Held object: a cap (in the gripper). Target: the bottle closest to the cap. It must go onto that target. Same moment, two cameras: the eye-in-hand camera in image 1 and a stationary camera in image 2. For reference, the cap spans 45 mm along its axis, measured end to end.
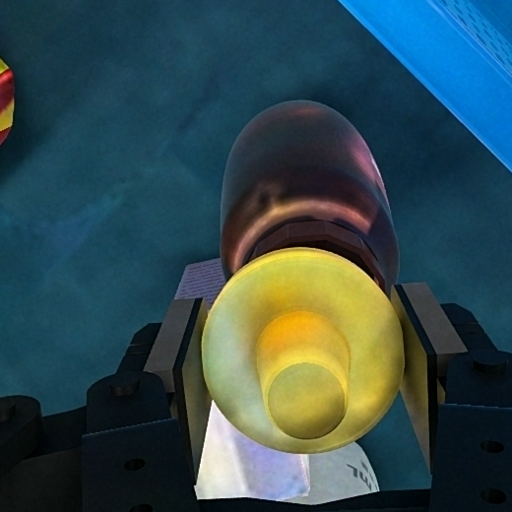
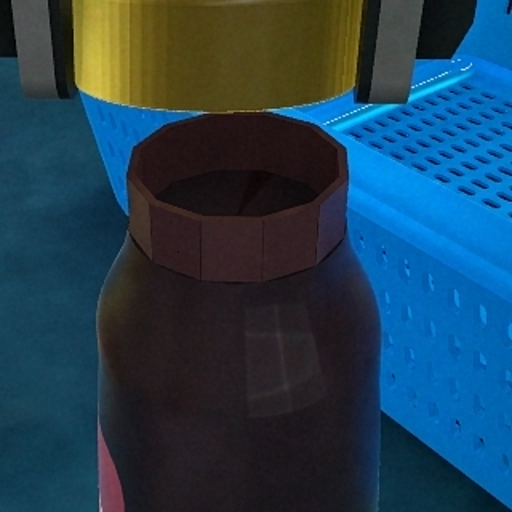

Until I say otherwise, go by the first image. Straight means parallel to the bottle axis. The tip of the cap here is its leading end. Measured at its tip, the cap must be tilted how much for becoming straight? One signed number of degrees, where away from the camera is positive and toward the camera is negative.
-14°
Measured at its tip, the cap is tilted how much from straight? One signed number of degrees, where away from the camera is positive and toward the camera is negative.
+14°
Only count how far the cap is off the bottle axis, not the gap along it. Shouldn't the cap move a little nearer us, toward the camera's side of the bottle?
Yes
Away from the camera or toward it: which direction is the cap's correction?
Toward the camera.
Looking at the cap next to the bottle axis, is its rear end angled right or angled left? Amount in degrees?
right, 1 deg
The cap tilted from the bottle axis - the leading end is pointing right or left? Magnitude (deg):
left, 1 deg
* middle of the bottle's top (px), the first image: (313, 303)
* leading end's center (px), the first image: (300, 339)
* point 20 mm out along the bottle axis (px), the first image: (316, 341)
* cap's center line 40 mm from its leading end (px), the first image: (305, 392)
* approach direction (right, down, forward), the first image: [0.07, -0.30, 0.95]
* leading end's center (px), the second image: (212, 79)
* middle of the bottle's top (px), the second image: (236, 162)
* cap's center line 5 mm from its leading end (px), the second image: (214, 44)
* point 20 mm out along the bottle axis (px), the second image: (237, 40)
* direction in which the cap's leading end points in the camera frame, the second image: [0.03, 0.92, 0.40]
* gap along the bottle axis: 15 mm
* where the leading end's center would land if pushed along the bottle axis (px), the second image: (213, 168)
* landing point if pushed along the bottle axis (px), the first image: (299, 311)
